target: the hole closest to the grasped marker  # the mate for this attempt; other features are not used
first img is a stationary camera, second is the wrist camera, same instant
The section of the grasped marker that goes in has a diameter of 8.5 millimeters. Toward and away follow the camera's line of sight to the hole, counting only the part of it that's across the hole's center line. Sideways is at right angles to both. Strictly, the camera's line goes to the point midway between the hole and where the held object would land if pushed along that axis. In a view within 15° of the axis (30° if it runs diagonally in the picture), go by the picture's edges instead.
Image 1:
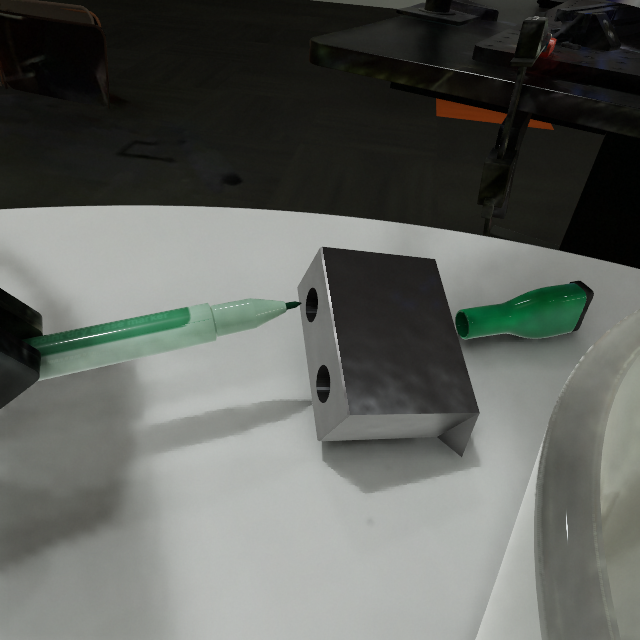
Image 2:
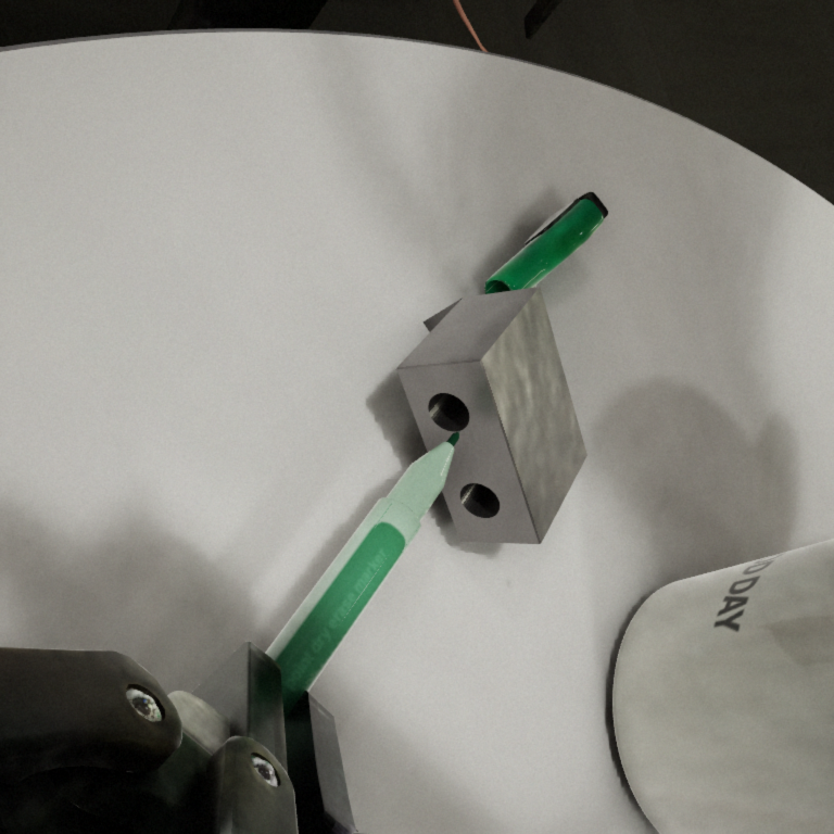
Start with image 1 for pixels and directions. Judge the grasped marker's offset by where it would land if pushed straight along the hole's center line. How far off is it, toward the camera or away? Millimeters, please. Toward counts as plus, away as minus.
+4.7 mm
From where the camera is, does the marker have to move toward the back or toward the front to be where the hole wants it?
back
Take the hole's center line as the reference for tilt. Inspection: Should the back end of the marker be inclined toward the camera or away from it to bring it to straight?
The back end should be inclined 3° toward the camera.
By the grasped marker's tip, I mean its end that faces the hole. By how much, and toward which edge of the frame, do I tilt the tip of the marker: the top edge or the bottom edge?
15° toward the bottom edge
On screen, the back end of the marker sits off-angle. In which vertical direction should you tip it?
Up
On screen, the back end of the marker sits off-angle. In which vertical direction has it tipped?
Down
